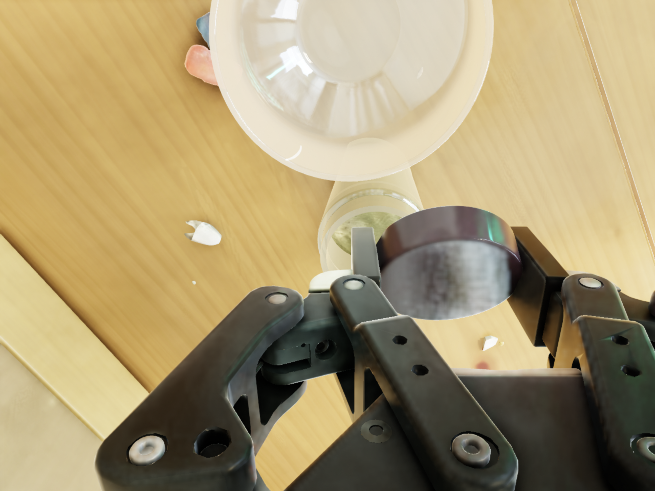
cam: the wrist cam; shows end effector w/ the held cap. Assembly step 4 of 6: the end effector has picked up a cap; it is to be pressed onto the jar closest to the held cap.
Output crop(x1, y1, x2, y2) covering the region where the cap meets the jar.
crop(285, 70, 655, 440)
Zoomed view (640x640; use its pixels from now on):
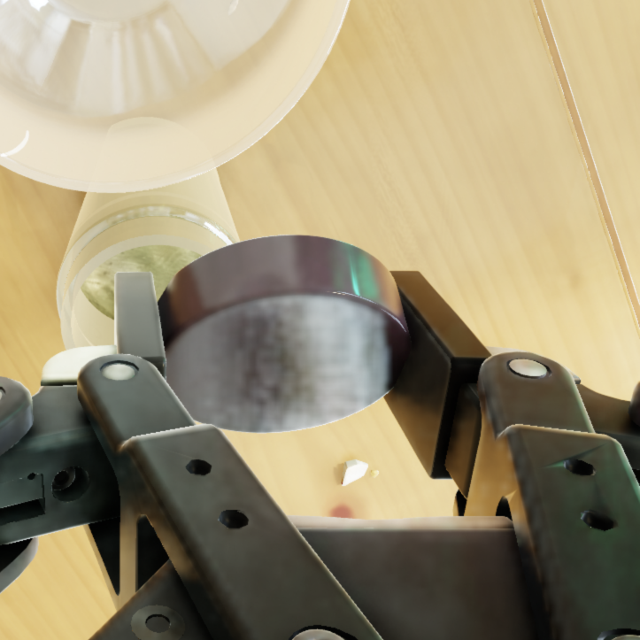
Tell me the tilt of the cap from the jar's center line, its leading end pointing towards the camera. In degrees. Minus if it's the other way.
+25.2
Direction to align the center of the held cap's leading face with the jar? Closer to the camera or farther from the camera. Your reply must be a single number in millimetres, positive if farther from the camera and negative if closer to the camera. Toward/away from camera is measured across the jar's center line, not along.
+3
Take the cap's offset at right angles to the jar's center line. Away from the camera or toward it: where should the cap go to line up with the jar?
Away from it
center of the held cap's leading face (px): (271, 316)
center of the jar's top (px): (156, 324)
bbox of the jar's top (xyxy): [60, 234, 253, 405]
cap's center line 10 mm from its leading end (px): (278, 361)
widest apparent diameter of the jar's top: 193 px
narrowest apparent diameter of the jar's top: 168 px
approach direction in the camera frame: [0.05, -0.44, 0.90]
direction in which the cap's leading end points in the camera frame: [0.02, -0.79, 0.62]
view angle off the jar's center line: 27.6 degrees
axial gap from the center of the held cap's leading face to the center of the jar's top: 12 mm
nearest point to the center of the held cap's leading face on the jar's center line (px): (159, 354)
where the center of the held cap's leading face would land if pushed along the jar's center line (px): (261, 287)
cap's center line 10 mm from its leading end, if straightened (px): (280, 342)
